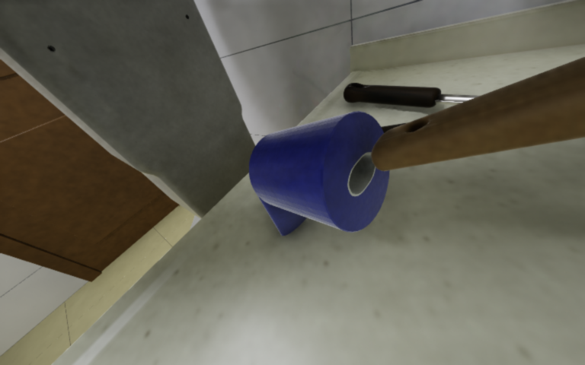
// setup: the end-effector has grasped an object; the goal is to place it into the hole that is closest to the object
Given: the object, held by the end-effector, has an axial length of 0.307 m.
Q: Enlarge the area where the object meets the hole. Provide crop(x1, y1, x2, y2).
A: crop(225, 0, 585, 360)
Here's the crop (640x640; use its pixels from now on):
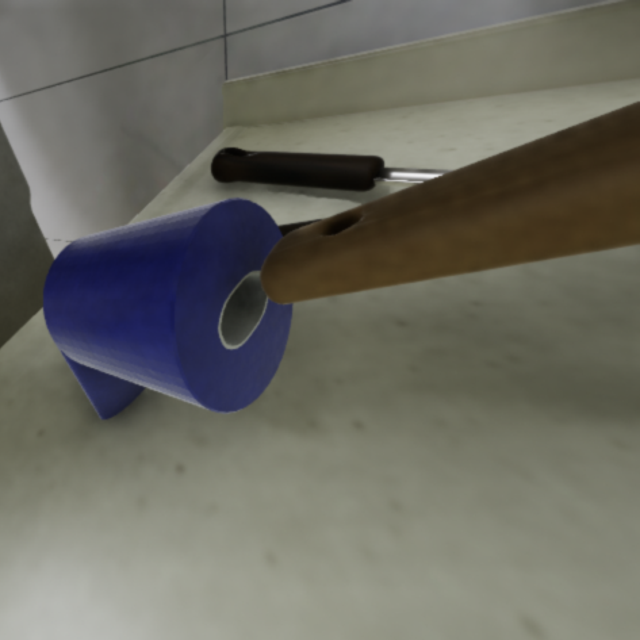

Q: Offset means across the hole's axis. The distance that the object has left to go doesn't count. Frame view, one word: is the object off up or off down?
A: up

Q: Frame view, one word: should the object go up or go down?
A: down

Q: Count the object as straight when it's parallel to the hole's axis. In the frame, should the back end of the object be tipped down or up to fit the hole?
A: down

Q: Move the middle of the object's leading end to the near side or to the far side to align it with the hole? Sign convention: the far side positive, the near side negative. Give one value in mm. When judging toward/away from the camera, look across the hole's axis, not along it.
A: 2.9

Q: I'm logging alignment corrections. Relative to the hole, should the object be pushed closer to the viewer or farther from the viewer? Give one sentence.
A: It should be pushed farther from the viewer.

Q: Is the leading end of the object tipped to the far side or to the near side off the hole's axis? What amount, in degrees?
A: 3 deg to the far side

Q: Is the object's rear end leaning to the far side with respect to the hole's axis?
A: no
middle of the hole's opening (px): [245, 309]
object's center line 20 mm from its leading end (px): [387, 238]
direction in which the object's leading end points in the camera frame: [-0.56, 0.12, 0.82]
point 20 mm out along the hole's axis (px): [341, 314]
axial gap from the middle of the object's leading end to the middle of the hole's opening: 7.3 mm
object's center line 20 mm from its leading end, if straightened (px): [390, 265]
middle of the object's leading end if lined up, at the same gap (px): [275, 310]
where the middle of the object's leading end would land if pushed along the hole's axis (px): [240, 272]
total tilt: 13 deg
